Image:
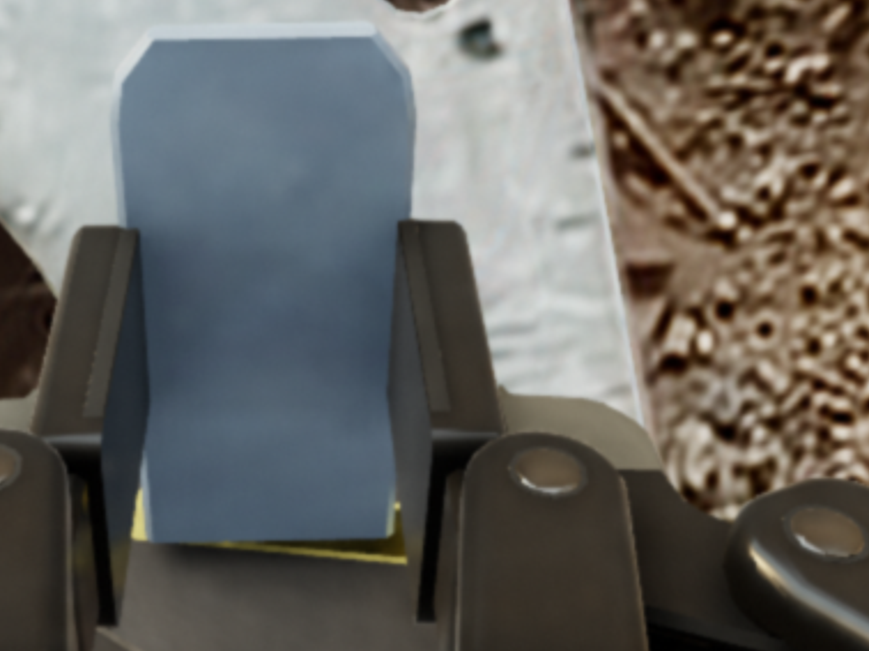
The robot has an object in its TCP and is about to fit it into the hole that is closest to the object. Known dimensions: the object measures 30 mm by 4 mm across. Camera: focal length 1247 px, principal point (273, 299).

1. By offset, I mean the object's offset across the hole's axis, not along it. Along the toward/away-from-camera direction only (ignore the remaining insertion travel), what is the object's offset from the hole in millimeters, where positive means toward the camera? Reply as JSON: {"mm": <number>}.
{"mm": 4.5}
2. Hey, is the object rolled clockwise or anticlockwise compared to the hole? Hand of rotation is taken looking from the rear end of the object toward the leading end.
Anticlockwise
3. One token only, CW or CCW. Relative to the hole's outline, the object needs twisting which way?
CW
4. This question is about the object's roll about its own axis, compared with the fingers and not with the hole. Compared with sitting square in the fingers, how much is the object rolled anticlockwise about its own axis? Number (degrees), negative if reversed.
+1
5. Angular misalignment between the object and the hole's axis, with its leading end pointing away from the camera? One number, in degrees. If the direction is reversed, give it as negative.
-2
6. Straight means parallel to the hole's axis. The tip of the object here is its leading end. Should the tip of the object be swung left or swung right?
It should be swung left.
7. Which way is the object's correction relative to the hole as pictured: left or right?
Right
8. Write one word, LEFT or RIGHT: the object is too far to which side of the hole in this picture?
LEFT
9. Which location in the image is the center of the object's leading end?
(269, 529)
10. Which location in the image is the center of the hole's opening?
(297, 523)
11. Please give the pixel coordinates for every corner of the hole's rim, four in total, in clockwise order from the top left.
(168, 488), (434, 512), (433, 560), (157, 535)
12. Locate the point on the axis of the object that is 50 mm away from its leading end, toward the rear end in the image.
(263, 156)
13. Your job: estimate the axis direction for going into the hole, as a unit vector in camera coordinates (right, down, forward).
[-0.02, 0.82, 0.57]
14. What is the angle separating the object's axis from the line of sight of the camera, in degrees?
47 degrees
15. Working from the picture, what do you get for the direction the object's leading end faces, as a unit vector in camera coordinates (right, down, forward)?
[0.01, 0.85, 0.53]
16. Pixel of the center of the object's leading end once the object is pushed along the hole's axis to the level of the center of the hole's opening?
(269, 548)
